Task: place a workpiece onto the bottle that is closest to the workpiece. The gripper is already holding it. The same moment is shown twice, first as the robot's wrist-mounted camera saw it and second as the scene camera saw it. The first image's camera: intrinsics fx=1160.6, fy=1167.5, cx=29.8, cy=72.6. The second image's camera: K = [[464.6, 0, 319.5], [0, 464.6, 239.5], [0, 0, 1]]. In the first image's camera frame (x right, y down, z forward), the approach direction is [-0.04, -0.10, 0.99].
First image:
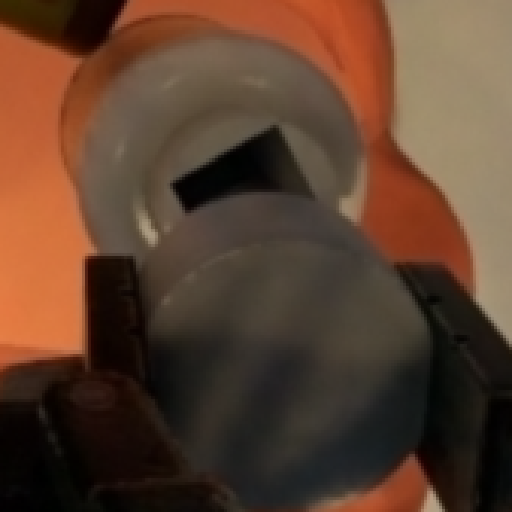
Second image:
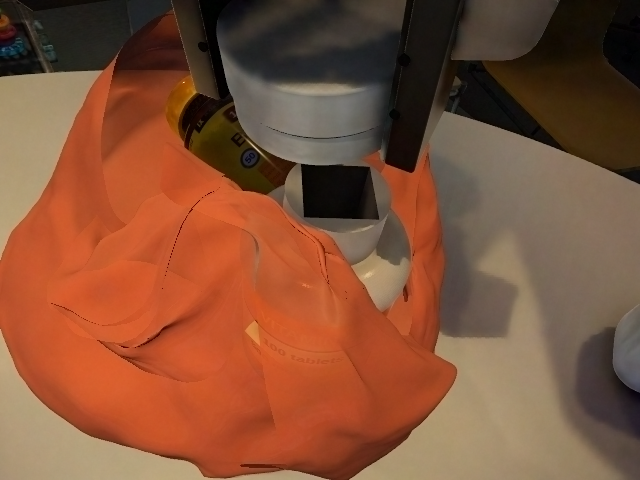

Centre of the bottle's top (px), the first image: (251, 206)
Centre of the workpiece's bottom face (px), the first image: (261, 317)
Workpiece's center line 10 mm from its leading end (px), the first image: (273, 351)
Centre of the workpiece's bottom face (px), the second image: (322, 98)
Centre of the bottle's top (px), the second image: (338, 190)
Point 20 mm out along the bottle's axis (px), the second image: (351, 136)
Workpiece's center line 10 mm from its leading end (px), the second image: (322, 59)
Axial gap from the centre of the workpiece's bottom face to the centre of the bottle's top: 34 mm
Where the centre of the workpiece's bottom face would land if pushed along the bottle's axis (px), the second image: (306, 201)
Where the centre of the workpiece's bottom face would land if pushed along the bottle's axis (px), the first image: (215, 255)
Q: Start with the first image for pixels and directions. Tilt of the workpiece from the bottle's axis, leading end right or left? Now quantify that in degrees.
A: 4° right
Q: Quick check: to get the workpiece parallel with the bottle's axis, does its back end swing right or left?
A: Right
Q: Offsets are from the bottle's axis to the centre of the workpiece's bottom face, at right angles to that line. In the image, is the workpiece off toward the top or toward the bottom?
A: Bottom
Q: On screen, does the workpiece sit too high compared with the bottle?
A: No
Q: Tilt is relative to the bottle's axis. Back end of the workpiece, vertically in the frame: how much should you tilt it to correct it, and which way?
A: 9°, up
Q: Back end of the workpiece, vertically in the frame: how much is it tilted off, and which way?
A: 9°, down
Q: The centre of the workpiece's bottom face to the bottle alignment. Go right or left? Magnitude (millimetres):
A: 6 mm right
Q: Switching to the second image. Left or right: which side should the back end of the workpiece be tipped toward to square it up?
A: Right
